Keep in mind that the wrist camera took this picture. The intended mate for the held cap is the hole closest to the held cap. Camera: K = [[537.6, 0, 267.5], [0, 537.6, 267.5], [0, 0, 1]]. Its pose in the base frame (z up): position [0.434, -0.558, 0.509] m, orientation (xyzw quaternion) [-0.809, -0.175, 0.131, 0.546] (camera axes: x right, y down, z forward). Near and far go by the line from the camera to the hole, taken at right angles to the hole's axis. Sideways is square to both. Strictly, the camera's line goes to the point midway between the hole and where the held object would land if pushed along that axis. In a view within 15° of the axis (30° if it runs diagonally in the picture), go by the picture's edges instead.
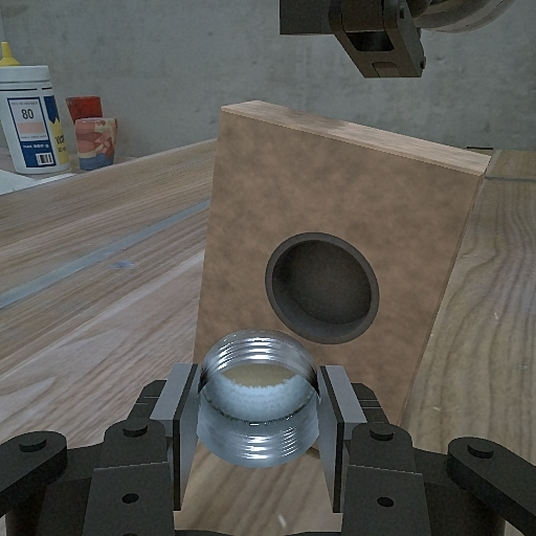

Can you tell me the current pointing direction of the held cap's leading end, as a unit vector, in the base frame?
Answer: [-0.44, 0.90, 0.04]

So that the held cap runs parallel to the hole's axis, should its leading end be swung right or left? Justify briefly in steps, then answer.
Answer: Leading end at (258, 377)
10 mm back along its center line: (258, 398)
If it were straight, that would be at (243, 395)
The difference has a component of 13.5 px right
At about 3.55 px/mm, that's 13.5 / 3.55 = 3.8 mm
Its rear end leans asin(3.8 / 10) = 22° that way, so its leading end points left
So: Right

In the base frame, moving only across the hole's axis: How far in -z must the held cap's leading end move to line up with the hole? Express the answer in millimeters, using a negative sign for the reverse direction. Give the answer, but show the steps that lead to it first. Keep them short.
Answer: Move right ≈ -3.9 mm, along [0.81, 0.00, -0.59]
Move away from the camera ≈ -14.4 mm, along [-0.59, 0.00, -0.81]
z: -3.9 × -0.59 + -14.4 × -0.81 = 14.0 mm
So: -14.0

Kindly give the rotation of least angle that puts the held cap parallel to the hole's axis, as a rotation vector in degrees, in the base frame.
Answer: [-3, 0, -26]

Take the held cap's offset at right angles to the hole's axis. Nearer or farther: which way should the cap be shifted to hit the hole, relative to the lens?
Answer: Nearer

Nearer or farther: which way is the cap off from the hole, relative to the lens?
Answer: Farther
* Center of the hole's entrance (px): (319, 290)
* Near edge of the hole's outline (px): (351, 254)
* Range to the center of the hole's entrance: 18.7 cm
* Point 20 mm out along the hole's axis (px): (297, 314)
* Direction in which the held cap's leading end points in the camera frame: [-0.01, -0.41, 0.91]
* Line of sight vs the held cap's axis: 36 degrees
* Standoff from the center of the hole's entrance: 37.9 mm
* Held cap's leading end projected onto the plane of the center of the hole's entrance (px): (305, 323)
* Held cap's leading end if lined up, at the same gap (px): (273, 340)
